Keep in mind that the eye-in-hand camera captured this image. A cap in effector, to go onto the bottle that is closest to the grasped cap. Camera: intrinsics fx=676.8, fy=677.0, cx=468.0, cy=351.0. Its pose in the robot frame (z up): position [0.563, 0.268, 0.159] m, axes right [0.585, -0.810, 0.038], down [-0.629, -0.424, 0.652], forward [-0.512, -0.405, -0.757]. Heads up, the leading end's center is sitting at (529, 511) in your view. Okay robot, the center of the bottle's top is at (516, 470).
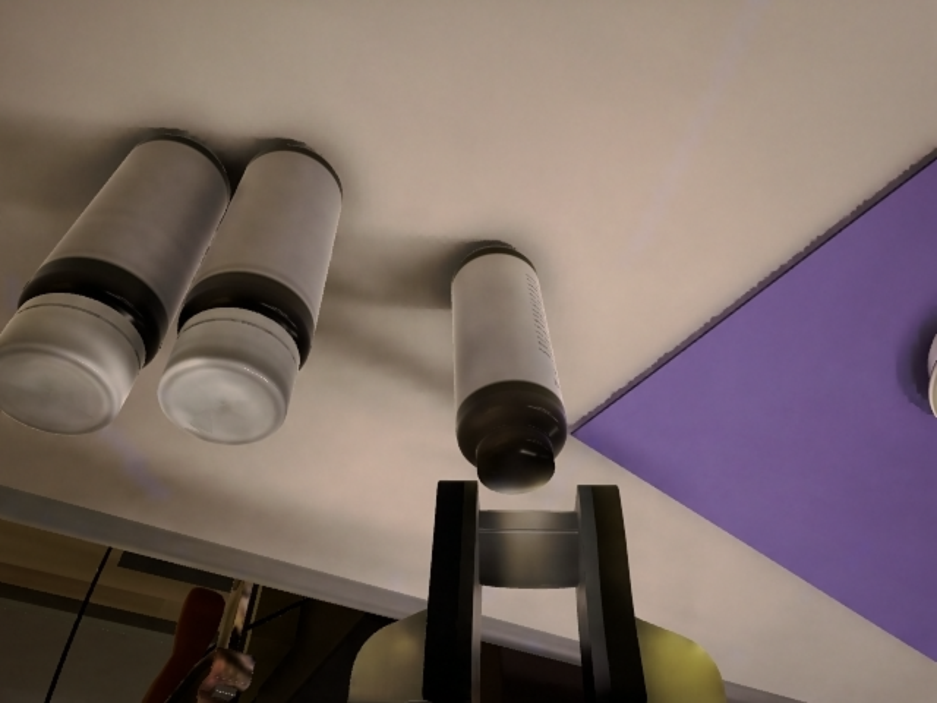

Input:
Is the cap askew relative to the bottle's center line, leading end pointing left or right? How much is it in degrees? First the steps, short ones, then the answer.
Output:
Leading end at (529, 511)
10 mm back along its center line: (529, 564)
If it were straight, that would be at (534, 556)
The difference has a component of 6.0 px left
At about 5.36 px/mm, that's 6.0 / 5.36 = 1.1 mm
Its back end leans asin(1.1 / 10) = 6° that way, so its leading end points right
So: Right, 6 deg
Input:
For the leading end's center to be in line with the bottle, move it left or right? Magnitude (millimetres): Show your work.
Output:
Leading end at (529, 511), bottle at (516, 470)
Gap along the axis ≈ 9.8 mm
Pushed straight on, it lands at (523, 471)
Its miss has a component of 7.7 px right
Scale that way ≈ 4.89 px/mm
Offset = 7.7 / 4.89 = 1.6 mm
So: Left, 1.6 mm
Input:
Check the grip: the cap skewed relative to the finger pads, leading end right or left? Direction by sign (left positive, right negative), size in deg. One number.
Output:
0
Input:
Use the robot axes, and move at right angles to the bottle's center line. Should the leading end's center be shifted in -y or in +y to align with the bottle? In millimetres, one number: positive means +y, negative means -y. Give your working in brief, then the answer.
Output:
Move right ≈ -1.6 mm, along [0.68, -0.73, 0.00]
Move away from the camera ≈ -0.7 mm, along [-0.73, -0.68, 0.00]
y: -1.6 × -0.73 + -0.7 × -0.68 = 1.6 mm
So: +1.6
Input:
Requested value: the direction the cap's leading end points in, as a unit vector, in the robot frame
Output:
[0.49, 0.31, -0.82]
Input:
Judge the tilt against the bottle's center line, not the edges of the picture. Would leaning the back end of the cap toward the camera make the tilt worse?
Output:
No
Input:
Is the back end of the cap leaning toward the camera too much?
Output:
No
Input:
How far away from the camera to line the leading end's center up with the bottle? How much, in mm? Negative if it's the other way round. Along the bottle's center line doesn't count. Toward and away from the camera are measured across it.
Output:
-0.7
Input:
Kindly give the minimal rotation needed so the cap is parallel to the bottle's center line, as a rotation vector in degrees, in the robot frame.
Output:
[-19, 30, 0]
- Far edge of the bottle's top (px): (519, 494)
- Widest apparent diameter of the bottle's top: 78 px
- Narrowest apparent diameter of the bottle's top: 50 px
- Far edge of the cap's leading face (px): (532, 511)
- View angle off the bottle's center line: 51 deg
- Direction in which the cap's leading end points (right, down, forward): [0.01, -0.97, 0.24]
